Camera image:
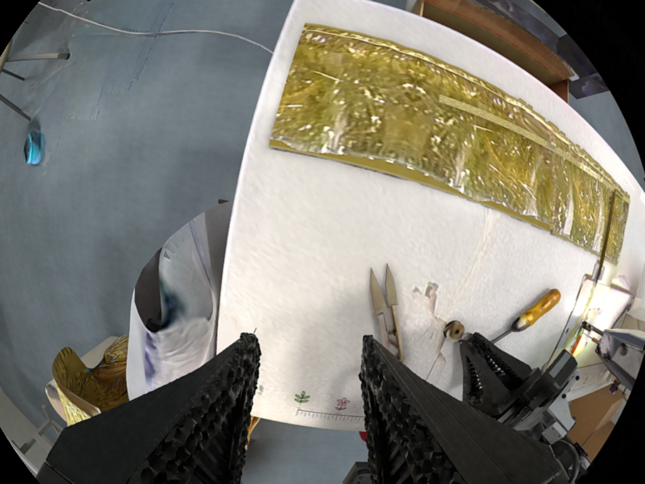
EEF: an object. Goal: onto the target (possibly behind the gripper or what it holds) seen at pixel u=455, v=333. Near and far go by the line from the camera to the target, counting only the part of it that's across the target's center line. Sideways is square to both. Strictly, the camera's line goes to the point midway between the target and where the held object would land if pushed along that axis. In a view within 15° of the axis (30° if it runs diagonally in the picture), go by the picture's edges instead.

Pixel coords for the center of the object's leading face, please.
(465, 339)
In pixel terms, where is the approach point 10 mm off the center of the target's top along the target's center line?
(460, 337)
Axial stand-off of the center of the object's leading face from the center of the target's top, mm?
5.5 mm
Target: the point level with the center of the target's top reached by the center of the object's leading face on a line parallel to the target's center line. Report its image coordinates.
(463, 336)
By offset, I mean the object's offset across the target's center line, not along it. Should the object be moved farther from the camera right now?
No
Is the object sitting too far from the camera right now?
Yes
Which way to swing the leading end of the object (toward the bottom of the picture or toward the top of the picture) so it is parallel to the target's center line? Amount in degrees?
12° up
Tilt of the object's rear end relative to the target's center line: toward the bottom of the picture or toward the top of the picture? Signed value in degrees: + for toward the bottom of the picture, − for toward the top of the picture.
-12
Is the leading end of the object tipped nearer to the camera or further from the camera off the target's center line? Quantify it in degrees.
6° nearer
